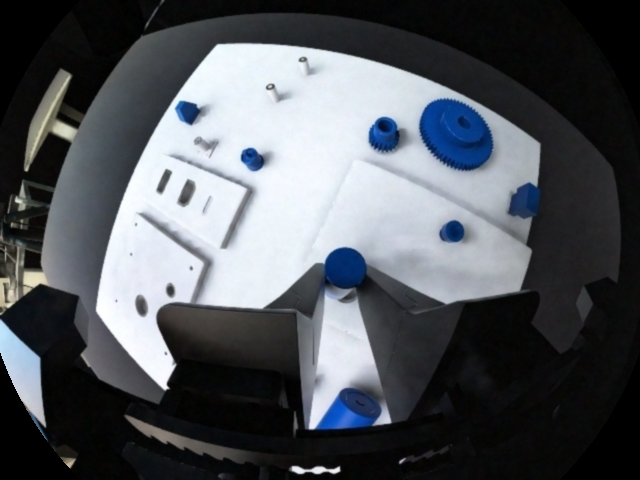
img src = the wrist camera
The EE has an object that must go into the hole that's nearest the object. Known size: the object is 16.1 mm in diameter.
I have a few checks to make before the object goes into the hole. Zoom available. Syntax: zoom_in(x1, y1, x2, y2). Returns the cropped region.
zoom_in(280, 240, 380, 340)
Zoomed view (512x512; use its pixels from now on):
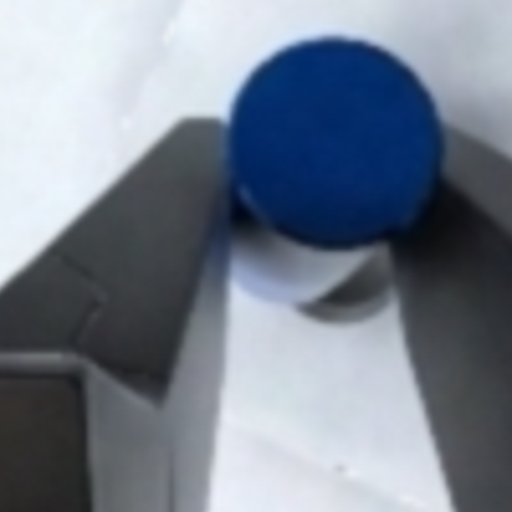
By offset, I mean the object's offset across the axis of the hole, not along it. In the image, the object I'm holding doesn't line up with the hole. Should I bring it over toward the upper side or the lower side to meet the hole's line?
lower
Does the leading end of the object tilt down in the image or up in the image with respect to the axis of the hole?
down
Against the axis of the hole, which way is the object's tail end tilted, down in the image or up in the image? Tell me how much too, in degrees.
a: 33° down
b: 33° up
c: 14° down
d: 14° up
d
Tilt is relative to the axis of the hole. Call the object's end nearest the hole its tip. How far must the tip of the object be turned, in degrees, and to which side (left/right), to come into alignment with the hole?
9 degrees, right
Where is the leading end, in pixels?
(286, 234)
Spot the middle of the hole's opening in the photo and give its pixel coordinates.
(340, 255)
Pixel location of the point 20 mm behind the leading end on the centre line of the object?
(301, 206)
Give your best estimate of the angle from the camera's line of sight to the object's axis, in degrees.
9
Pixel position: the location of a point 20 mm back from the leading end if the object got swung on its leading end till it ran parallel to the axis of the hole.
(268, 255)
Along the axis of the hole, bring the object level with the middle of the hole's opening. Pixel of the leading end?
(293, 226)
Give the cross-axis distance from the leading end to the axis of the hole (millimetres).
7
